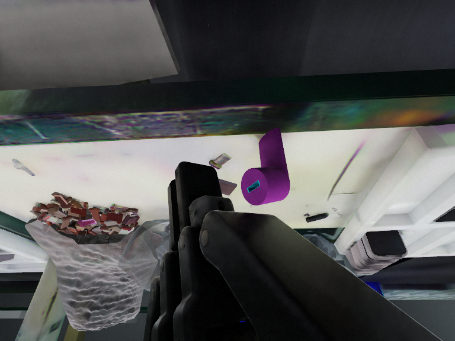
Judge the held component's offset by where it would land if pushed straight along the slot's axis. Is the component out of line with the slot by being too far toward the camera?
Yes

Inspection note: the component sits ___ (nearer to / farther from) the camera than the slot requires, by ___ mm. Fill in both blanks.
Nearer to, 1.9 mm

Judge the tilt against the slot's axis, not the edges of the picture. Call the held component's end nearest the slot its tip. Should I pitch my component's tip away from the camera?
Yes.

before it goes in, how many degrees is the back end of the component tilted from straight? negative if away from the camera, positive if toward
-13°

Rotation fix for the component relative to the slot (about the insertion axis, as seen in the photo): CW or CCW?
CW

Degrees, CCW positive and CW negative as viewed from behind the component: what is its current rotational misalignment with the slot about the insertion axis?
10°

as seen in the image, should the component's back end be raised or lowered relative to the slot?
it should be lowered.
